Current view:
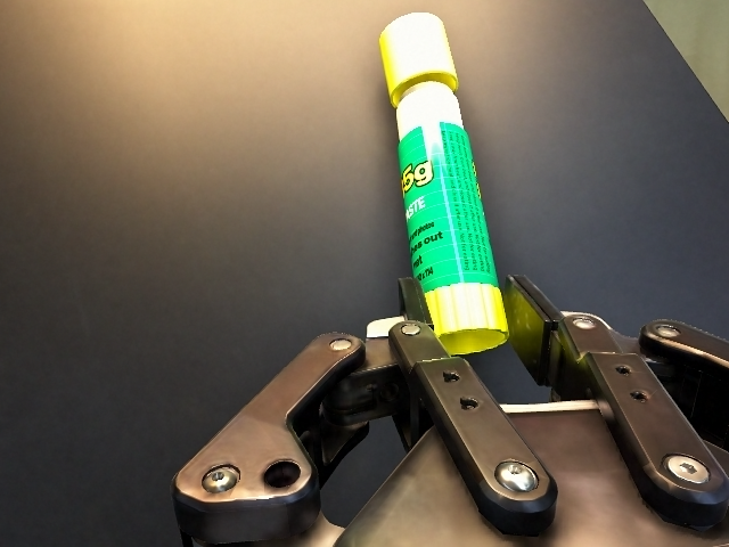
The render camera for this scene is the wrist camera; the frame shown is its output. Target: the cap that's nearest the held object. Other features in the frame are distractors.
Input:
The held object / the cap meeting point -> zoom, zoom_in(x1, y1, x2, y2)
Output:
zoom_in(200, 0, 550, 350)
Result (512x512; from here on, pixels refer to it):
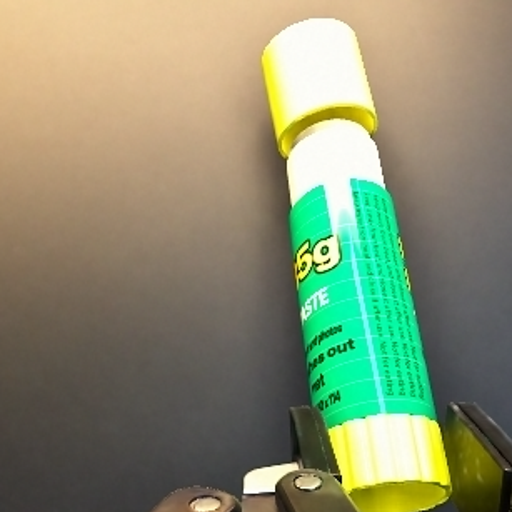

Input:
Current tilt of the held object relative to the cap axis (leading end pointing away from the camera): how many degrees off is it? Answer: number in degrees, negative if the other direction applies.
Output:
12

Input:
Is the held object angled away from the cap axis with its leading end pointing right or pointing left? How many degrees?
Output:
3° right

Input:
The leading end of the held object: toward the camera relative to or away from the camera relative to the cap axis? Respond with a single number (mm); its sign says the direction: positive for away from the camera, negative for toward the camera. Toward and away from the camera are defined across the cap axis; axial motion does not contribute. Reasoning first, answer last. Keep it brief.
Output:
Leading end at (329, 149), cap at (327, 136)
Gap along the axis ≈ 3.7 mm
Pushed straight in, it lands at (327, 139)
Its miss has a component of 2.8 px away from the camera
Scale that way ≈ 1.84 px/mm
Offset = 2.8 / 1.84 = 1.5 mm
Final answer: 1.5
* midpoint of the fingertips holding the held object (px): (379, 443)
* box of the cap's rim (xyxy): [282, 106, 373, 163]
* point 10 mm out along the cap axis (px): (334, 165)
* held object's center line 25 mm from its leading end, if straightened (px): (347, 224)
